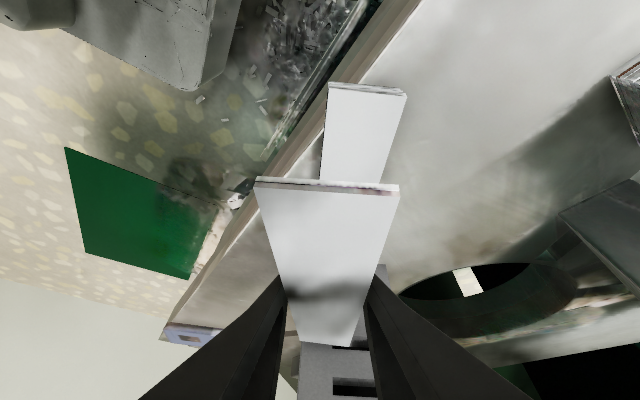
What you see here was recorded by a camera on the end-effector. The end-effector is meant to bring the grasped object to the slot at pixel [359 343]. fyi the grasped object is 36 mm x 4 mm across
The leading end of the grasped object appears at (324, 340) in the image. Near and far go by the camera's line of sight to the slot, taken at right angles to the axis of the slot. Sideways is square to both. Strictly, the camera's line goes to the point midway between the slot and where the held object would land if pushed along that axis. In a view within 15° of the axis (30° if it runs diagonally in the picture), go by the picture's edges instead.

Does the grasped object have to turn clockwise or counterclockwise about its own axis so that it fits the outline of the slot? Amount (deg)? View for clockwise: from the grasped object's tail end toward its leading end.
5° counterclockwise
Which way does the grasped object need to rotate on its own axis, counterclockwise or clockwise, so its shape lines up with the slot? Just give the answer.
counterclockwise
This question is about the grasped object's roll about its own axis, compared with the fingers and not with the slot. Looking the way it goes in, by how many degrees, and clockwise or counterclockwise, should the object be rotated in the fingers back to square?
It should be rotated 6° counterclockwise back to square.
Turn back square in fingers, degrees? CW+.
-6°
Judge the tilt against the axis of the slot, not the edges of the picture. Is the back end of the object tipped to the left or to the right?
left
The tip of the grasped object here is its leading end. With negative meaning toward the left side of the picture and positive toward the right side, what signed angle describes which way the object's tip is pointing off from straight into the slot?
+3°
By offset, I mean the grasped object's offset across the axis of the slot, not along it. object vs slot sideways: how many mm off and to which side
23.0 mm, left
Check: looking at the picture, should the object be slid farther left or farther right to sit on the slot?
Farther right
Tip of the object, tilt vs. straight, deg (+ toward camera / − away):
-6°
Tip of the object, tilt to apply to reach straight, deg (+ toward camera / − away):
6°
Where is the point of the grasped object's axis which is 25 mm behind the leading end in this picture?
(324, 331)
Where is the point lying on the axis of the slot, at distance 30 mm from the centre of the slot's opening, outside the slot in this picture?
(368, 328)
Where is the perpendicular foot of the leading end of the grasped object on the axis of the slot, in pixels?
(360, 342)
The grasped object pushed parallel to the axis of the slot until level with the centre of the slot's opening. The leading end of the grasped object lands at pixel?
(324, 341)
